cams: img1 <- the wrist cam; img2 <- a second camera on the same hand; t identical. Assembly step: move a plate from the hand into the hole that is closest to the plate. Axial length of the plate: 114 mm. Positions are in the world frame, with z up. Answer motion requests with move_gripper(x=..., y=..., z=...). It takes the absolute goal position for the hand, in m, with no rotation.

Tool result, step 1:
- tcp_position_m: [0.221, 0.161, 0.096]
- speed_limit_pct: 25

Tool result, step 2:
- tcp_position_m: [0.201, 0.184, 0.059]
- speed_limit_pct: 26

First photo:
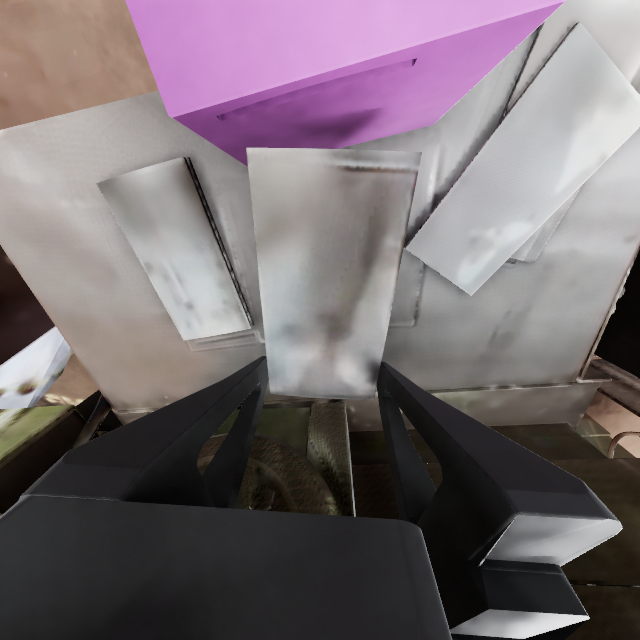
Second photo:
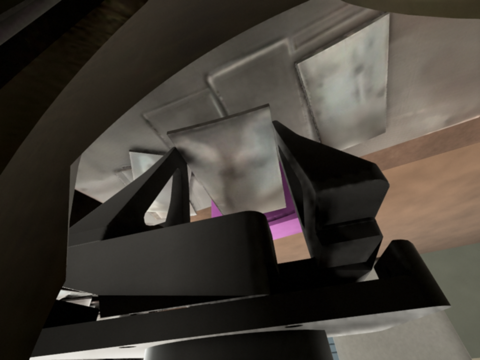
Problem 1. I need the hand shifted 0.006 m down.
move_gripper(x=0.201, y=0.184, z=0.053)
